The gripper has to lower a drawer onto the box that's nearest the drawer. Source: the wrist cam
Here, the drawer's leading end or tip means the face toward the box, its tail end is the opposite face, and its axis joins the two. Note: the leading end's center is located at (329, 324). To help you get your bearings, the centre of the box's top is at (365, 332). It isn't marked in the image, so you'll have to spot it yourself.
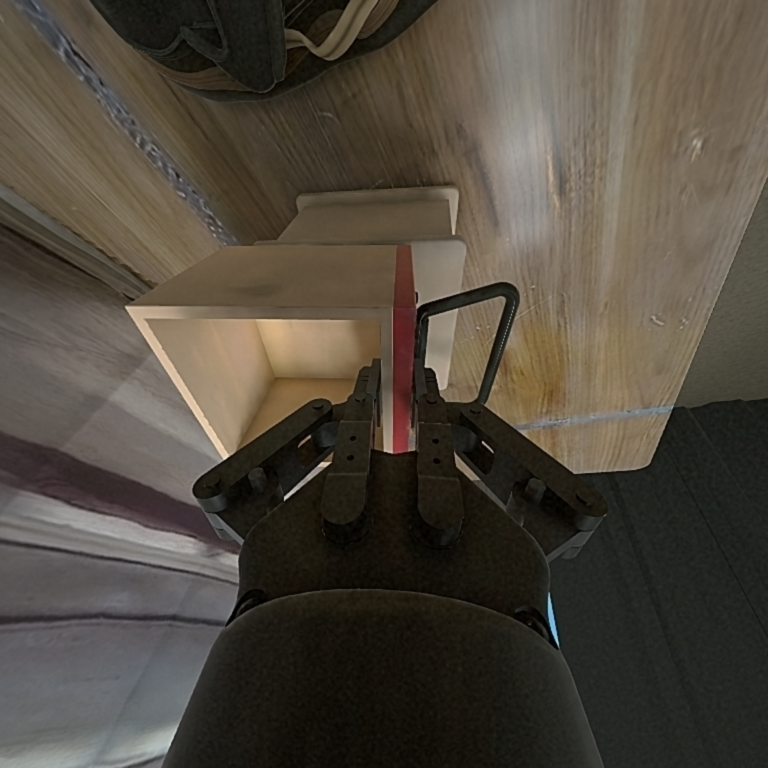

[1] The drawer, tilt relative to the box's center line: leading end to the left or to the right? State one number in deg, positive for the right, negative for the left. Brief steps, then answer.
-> Leading end at (329, 324)
50 mm back along its center line: (313, 363)
If it were straight, that would be at (311, 371)
The difference has a component of 0.8 px to the right
At about 1.59 px/mm, that's 0.8 / 1.59 = 0.5 mm
Its tail end leans asin(0.5 / 50) = 1° that way, so its leading end points to the left
Answer: -1

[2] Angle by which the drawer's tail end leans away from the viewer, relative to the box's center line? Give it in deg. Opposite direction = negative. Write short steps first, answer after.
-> Leading end at (329, 324)
50 mm back along its center line: (313, 363)
If it were straight, that would be at (311, 371)
The difference has a component of 8.4 px toward the viewer
At about 0.99 px/mm, that's 8.4 / 0.99 = 8.5 mm
Its tail end leans asin(8.5 / 50) = 10° that way, so its leading end points away from the viewer
Answer: -10

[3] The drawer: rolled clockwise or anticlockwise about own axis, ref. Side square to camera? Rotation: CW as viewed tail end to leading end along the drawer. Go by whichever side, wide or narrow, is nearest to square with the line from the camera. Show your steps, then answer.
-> Across its leading end, its midline runs from (252, 323) to (408, 325)
Square to the camera, that would run from (249, 289) to (399, 354)
So it's rolled about 27° anticlockwise
Answer: Anticlockwise

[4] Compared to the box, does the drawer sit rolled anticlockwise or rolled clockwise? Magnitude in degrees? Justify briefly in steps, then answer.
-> Across its leading end, its midline runs from (252, 323) to (408, 325)
Matched to the box, that would run from (253, 327) to (408, 321)
So it's rolled about 3° clockwise
Answer: Clockwise, 3°

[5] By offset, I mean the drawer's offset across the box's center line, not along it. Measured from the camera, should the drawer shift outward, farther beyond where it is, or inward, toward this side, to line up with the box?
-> Outward

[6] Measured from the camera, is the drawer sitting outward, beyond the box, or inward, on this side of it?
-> Inward
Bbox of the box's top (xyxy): [246, 239, 467, 391]
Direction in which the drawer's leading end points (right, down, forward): [0.05, -0.65, 0.76]
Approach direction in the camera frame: [0.12, -0.76, 0.64]
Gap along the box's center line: 18.1 mm
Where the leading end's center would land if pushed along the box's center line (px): (334, 310)
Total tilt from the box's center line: 10°
